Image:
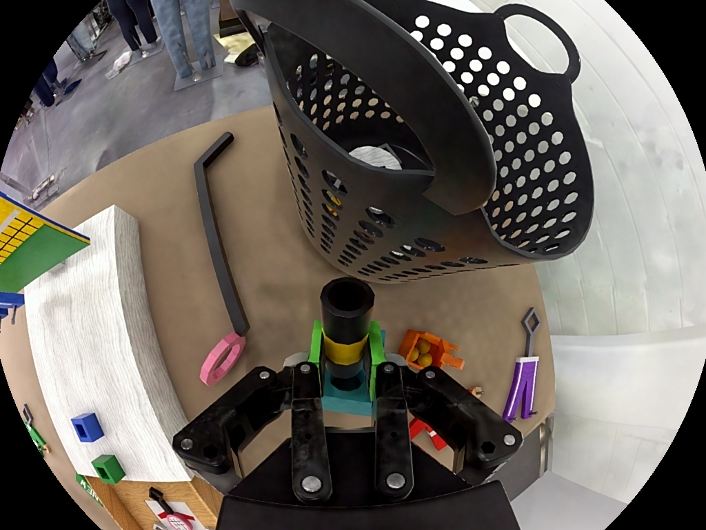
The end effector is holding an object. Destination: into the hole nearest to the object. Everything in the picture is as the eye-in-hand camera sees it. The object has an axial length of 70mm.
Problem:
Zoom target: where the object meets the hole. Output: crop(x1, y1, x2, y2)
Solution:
crop(270, 280, 420, 430)
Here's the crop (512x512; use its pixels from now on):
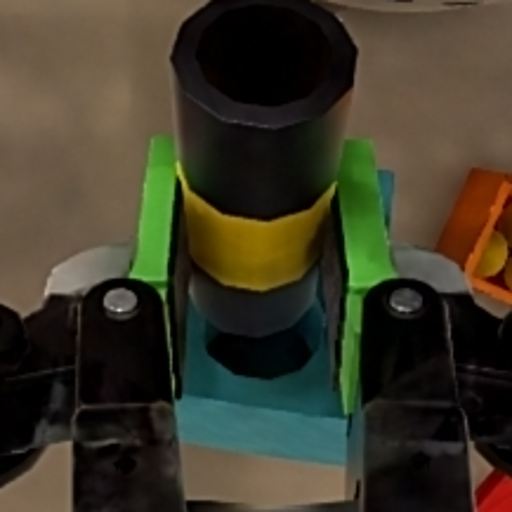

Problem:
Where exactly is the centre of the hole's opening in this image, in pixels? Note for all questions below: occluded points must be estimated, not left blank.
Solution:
(261, 321)

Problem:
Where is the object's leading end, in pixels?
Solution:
(252, 279)

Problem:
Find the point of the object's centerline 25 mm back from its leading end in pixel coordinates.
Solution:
(255, 217)

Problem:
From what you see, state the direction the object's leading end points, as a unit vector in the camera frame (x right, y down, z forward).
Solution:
[-0.05, 0.75, 0.66]

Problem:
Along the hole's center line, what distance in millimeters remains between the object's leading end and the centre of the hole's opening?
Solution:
12.3 mm

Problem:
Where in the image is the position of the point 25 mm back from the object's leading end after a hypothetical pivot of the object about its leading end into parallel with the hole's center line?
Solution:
(254, 216)

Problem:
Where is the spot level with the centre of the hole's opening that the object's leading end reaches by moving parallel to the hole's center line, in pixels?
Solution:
(250, 305)

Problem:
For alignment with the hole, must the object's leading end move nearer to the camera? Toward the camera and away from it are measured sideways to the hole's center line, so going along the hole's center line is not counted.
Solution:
Yes

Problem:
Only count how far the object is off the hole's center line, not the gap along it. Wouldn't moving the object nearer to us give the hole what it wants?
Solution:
Yes
